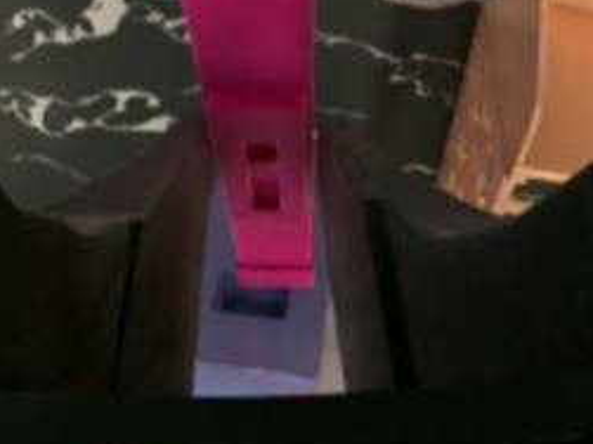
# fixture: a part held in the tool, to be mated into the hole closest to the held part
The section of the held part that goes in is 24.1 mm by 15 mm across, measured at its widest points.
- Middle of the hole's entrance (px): x=251, y=294
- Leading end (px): x=277, y=267
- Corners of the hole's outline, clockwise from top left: x=219, y=269, x=292, y=277, x=284, y=320, x=209, y=310
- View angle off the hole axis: 33 degrees
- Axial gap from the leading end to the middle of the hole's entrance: 0.022 m
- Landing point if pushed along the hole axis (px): x=278, y=302

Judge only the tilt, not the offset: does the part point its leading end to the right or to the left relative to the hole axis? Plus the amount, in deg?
1 degree right

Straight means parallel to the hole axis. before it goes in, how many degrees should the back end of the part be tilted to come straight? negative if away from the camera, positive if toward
-13°

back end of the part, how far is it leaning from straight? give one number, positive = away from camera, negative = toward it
-13°

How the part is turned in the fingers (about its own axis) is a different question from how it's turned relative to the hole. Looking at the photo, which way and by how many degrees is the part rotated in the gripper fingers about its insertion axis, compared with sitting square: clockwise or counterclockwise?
clockwise, 4°

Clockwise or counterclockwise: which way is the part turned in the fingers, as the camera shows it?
clockwise

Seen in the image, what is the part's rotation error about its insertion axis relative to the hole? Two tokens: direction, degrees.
anticlockwise 6

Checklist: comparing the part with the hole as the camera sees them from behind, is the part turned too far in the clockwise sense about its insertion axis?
No

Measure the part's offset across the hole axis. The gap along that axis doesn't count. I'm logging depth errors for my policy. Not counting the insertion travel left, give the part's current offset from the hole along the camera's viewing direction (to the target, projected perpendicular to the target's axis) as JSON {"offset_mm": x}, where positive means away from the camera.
{"offset_mm": -5}
